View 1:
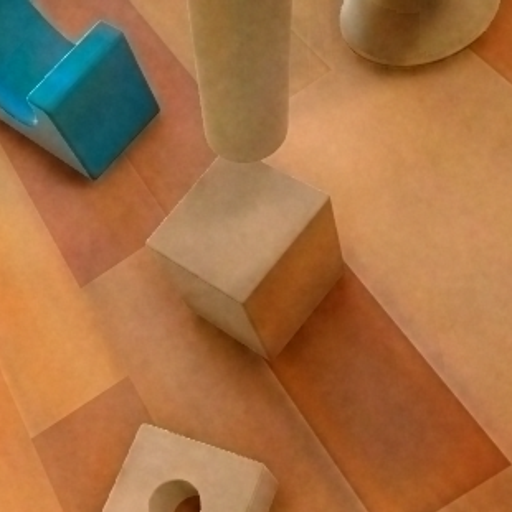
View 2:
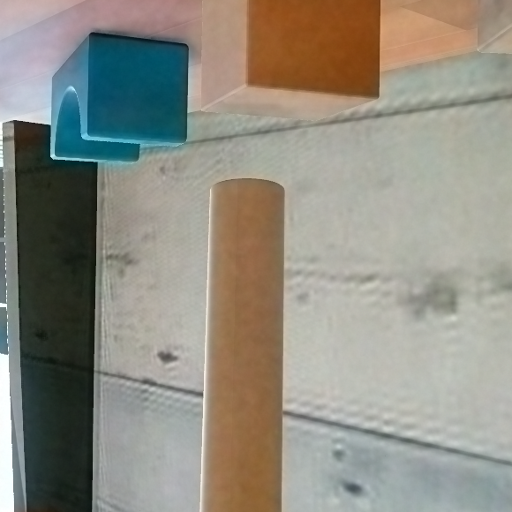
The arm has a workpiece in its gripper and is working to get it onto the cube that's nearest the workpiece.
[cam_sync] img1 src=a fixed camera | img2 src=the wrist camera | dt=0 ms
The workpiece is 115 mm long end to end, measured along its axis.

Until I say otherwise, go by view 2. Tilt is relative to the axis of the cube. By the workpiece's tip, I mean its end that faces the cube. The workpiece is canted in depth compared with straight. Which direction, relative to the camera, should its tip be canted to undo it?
Toward the camera
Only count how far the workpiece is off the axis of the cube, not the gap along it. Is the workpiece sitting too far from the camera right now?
No
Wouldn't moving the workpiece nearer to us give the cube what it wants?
No
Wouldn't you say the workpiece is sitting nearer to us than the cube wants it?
Yes
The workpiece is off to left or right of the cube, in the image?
Left
